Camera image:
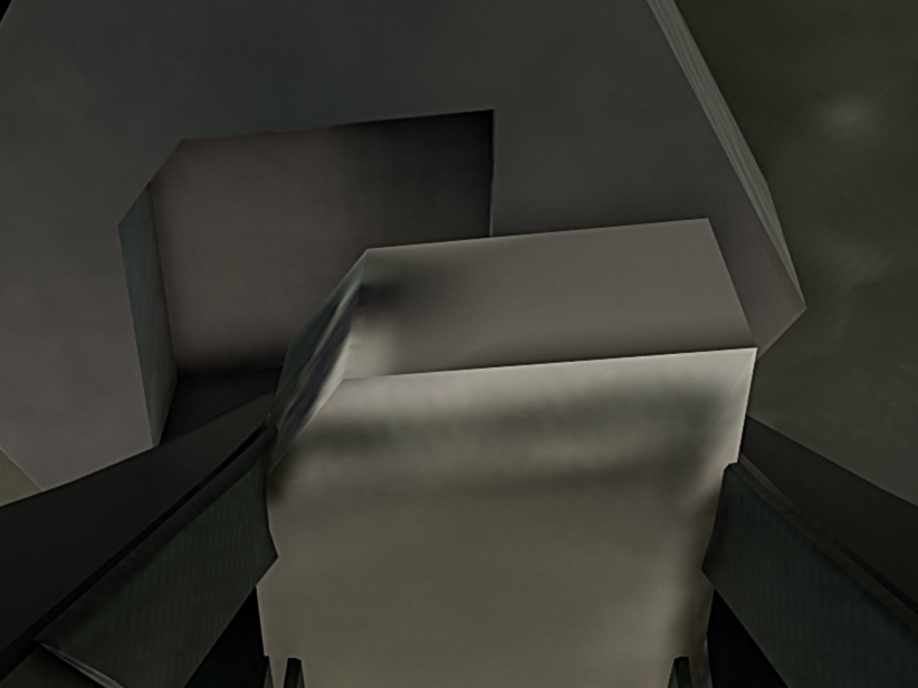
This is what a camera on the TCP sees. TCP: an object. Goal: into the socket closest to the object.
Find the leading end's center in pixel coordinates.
x=483, y=434
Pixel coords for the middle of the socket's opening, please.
x=305, y=303
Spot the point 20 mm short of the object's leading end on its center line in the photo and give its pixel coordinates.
x=483, y=589
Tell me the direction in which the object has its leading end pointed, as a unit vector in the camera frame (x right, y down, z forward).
[0.09, -0.47, 0.88]
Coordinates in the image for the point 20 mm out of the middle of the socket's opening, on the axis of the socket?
x=279, y=441
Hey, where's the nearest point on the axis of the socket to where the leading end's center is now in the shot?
x=278, y=448
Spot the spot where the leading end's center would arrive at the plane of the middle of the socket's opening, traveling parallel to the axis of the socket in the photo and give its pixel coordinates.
x=484, y=287
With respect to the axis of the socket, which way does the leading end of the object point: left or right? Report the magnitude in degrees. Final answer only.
right, 1°
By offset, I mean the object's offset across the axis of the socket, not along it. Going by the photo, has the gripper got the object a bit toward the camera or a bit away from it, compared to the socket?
A bit toward the camera, 4.0 mm.
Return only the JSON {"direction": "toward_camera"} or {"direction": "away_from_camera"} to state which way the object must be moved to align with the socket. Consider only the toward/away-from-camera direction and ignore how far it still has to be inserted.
{"direction": "away_from_camera"}
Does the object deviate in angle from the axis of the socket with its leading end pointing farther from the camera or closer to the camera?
farther
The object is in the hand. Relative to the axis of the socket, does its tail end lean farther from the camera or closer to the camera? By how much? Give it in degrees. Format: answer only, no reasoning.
closer, 9°
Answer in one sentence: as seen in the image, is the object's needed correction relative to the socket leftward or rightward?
Its needed correction is leftward.
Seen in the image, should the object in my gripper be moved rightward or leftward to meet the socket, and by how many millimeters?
Leftward, 17.1 mm
